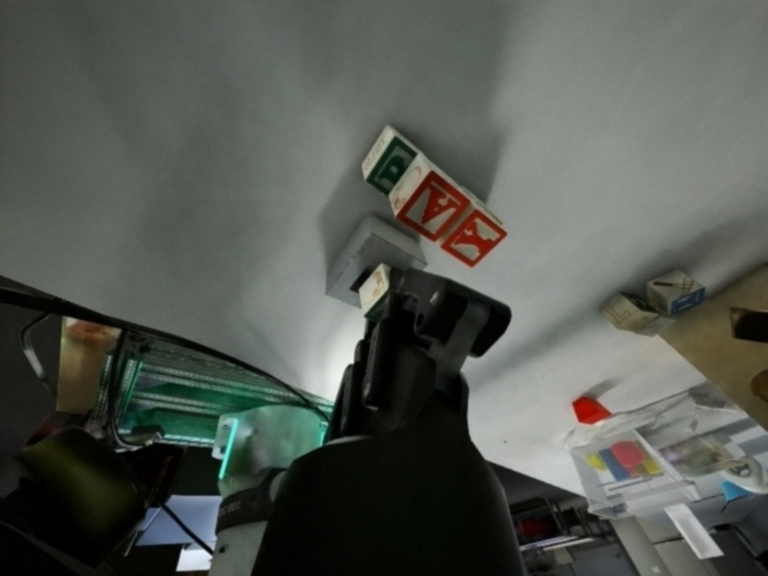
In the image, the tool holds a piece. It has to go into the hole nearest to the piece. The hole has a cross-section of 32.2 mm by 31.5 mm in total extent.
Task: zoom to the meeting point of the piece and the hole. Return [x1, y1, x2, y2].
[300, 210, 440, 350]
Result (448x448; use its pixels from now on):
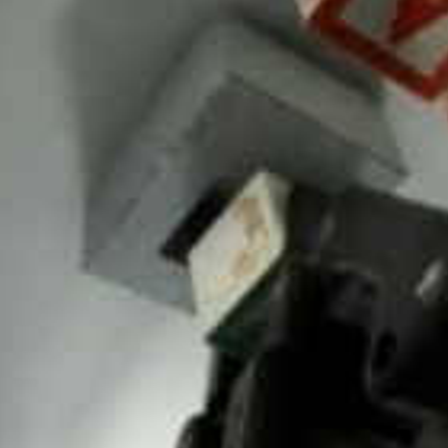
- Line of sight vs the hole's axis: 40°
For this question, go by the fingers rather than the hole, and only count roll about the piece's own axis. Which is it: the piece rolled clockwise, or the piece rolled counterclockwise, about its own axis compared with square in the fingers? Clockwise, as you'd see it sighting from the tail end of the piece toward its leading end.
Clockwise
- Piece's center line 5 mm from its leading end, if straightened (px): [274, 250]
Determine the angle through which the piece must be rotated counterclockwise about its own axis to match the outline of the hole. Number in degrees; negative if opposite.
3
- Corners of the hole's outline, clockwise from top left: [227, 163], [336, 219], [261, 300], [155, 254]
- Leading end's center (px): [271, 237]
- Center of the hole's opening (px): [245, 236]
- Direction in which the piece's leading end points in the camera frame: [-0.19, -0.61, 0.77]
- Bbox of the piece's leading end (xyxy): [186, 166, 355, 300]
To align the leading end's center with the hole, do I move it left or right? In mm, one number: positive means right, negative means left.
-6.1
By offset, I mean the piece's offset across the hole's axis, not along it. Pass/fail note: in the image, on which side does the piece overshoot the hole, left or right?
Right
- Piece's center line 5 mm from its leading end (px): [275, 250]
